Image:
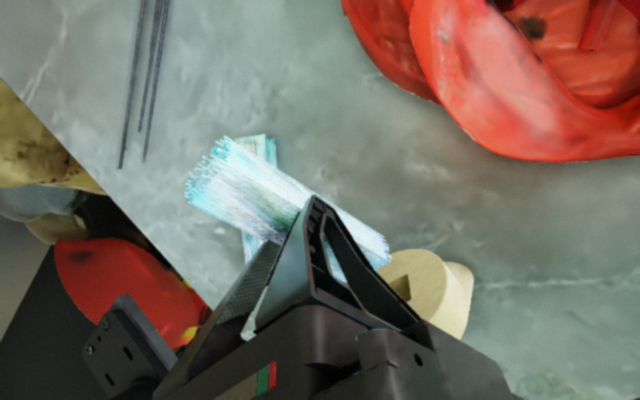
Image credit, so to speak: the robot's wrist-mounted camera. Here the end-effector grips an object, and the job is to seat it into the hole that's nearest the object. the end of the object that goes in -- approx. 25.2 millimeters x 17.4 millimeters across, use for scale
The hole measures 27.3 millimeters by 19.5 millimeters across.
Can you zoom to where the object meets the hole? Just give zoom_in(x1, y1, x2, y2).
zoom_in(170, 50, 510, 390)
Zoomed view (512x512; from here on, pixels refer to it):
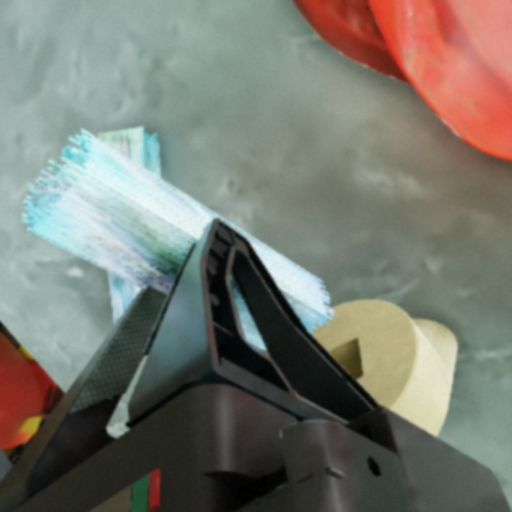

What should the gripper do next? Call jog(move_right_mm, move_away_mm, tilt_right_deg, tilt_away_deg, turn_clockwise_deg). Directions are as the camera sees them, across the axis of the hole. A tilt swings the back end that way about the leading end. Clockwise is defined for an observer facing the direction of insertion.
jog(-5.1, -2.6, 15, 12, 0)

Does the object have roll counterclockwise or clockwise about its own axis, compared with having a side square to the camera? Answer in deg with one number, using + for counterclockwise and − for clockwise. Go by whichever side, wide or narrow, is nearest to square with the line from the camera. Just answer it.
-36

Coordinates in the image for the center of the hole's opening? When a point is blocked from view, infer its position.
[326, 371]

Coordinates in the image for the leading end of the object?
[303, 321]

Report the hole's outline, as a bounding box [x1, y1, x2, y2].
[294, 336, 364, 407]

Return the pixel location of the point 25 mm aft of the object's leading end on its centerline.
[252, 292]

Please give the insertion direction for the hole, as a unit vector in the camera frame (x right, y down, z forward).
[0.61, 0.72, 0.34]

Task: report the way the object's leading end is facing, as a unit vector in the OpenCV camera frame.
[0.72, 0.46, 0.52]

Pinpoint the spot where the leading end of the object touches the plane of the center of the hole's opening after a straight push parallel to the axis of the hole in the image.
[334, 358]
